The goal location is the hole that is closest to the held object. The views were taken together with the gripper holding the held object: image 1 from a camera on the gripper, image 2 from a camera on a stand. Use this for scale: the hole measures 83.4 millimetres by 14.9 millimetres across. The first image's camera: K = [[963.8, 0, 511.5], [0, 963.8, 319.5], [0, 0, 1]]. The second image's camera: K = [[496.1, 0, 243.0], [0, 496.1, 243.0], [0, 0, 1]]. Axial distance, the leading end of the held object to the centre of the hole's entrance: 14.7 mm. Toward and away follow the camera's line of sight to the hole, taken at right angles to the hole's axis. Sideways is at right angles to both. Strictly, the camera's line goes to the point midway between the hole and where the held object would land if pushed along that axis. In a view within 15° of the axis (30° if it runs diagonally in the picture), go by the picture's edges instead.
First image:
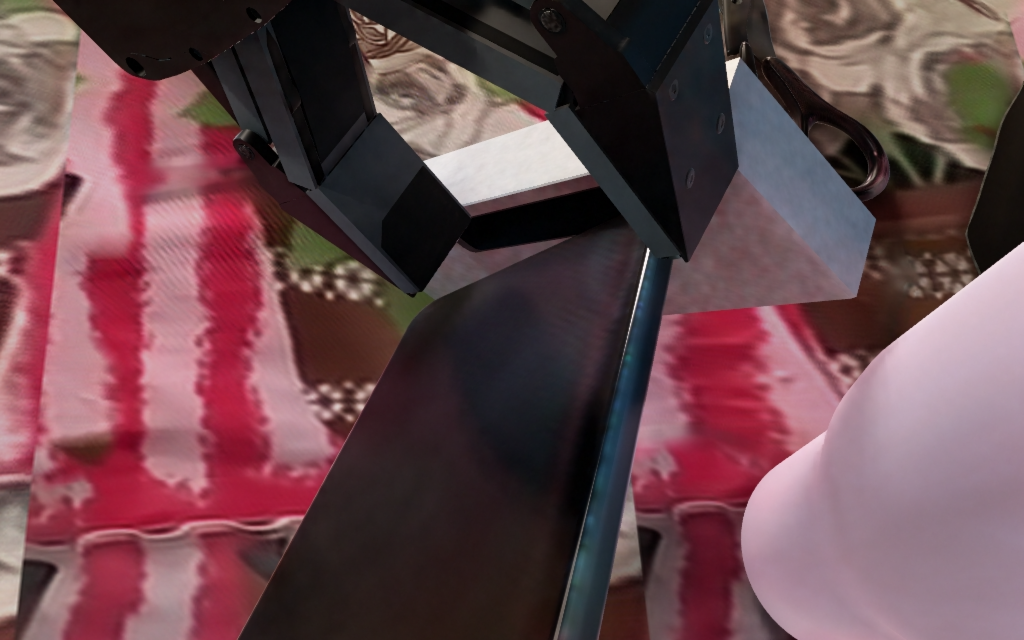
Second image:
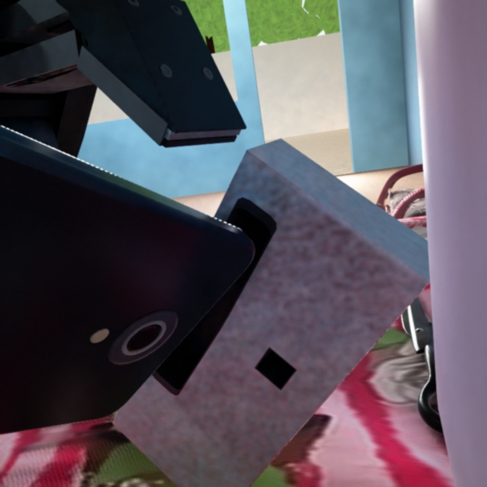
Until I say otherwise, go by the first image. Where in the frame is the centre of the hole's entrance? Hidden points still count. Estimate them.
[559, 218]

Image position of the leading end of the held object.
[541, 265]

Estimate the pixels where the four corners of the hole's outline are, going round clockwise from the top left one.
[443, 224], [666, 172], [704, 210], [479, 252]

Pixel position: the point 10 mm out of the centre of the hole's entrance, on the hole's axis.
[546, 250]

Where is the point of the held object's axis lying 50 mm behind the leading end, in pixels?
[490, 390]

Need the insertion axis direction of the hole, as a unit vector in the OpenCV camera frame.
[0.35, -0.86, 0.37]

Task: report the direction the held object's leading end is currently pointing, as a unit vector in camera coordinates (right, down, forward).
[0.24, -0.58, 0.78]

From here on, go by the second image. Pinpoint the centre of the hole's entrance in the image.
[205, 310]

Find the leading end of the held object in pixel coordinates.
[180, 328]

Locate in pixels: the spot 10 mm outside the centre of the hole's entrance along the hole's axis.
[188, 323]

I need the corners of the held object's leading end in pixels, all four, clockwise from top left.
[241, 242], [257, 259], [122, 410], [111, 390]

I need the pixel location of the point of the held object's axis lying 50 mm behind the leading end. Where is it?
[53, 319]

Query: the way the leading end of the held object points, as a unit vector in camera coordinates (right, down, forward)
[0.49, 0.19, 0.85]

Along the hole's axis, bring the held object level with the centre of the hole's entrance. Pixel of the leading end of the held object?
[205, 309]

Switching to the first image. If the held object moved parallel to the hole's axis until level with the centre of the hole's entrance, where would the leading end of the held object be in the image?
[560, 217]

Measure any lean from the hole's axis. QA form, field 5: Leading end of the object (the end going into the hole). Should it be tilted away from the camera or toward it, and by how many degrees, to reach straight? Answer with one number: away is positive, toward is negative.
-29°

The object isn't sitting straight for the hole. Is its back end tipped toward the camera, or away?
Toward

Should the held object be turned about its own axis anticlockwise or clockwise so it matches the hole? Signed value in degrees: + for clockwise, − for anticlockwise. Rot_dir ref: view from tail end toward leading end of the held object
-3

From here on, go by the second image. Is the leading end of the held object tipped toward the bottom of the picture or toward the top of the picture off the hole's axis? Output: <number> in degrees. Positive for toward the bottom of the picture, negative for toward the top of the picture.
23

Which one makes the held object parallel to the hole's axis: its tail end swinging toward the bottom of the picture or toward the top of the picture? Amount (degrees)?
down, 23°
